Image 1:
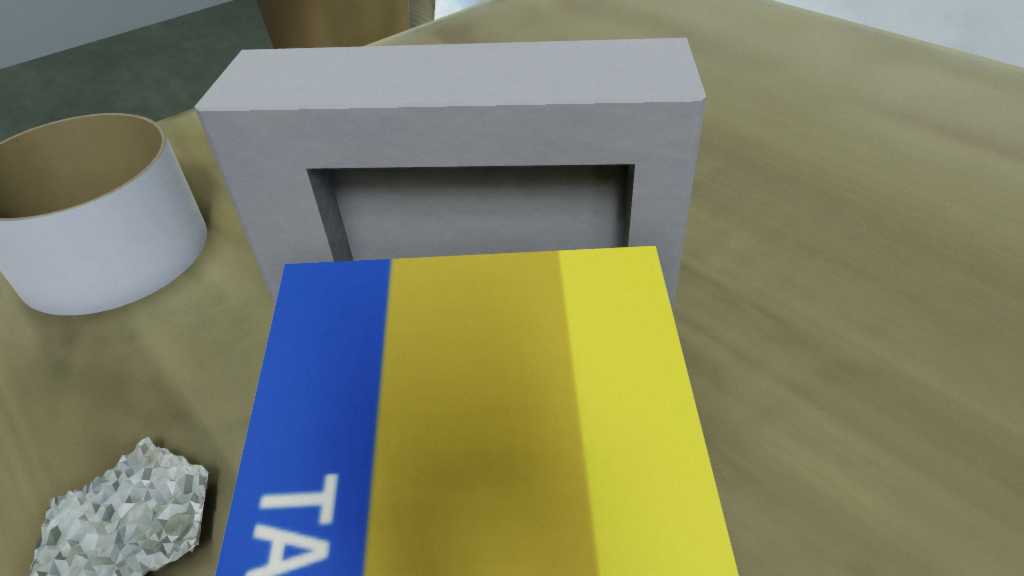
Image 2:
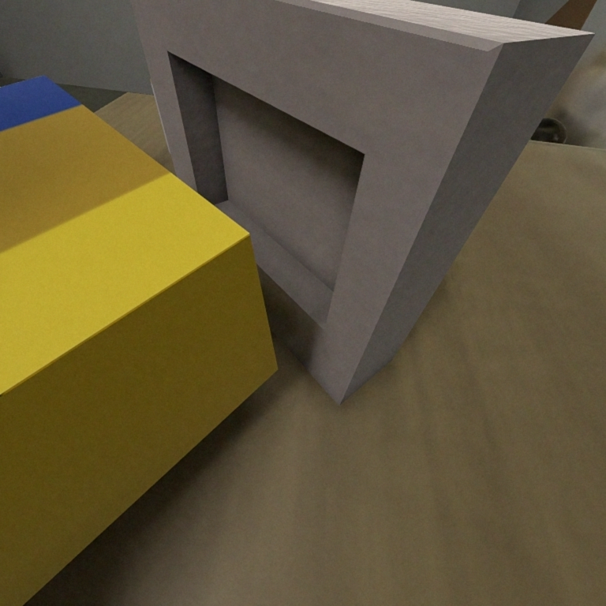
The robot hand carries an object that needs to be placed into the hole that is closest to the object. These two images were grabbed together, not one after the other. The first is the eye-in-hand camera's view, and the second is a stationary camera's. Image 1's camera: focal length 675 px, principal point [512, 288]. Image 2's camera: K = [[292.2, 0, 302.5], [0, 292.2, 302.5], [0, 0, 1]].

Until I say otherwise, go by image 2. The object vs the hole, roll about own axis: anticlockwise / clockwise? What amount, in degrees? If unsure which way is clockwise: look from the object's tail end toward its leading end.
1.8 degrees clockwise
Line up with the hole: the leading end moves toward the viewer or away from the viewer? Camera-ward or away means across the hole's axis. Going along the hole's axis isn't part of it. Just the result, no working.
away
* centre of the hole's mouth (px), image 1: [477, 251]
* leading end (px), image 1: [478, 327]
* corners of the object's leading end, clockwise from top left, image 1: [284, 264], [655, 245], [628, 376], [338, 391]
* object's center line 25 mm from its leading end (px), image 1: [479, 413]
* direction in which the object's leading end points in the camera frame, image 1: [-0.05, -0.77, 0.64]
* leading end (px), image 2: [170, 234]
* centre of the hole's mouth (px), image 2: [247, 193]
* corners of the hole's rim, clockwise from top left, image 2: [167, 50], [365, 154], [324, 330], [201, 209]
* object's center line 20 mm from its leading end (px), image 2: [101, 273]
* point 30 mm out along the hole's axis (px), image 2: [154, 224]
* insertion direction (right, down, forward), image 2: [0.77, -0.45, 0.46]
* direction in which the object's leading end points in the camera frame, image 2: [0.70, -0.59, 0.39]
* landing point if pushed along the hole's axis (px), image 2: [252, 204]
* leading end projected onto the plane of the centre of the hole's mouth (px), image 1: [486, 258]
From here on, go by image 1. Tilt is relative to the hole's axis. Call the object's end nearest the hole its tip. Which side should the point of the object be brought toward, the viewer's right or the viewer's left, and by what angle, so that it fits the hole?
The viewer's right, 6.8°
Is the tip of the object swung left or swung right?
It's swung left.
